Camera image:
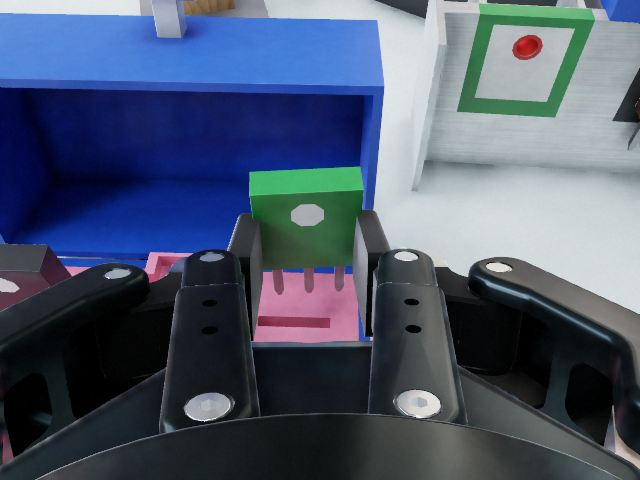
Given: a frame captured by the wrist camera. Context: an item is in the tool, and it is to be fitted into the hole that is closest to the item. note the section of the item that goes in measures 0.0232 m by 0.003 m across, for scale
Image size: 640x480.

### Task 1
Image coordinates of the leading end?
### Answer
[309, 292]

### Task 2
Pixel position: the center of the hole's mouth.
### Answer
[294, 322]

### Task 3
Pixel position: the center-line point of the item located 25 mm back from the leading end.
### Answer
[308, 247]

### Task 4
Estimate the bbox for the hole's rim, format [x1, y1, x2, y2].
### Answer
[258, 315, 330, 328]

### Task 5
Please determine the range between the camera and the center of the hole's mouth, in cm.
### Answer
19.9 cm

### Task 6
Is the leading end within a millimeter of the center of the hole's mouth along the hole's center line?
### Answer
no

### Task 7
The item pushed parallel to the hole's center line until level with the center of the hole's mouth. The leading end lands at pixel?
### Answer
[309, 304]

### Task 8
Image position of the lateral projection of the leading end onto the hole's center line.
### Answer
[293, 309]

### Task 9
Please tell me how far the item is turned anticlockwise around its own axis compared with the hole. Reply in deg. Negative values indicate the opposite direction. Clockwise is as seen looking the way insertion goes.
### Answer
6

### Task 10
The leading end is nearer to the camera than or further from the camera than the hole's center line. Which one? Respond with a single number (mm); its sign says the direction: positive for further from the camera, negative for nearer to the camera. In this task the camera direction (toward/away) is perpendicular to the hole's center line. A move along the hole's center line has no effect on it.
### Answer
6.7

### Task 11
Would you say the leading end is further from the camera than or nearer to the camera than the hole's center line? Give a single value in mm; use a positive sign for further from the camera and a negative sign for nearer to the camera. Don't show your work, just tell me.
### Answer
6.7

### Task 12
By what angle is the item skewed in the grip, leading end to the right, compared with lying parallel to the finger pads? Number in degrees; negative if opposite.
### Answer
1
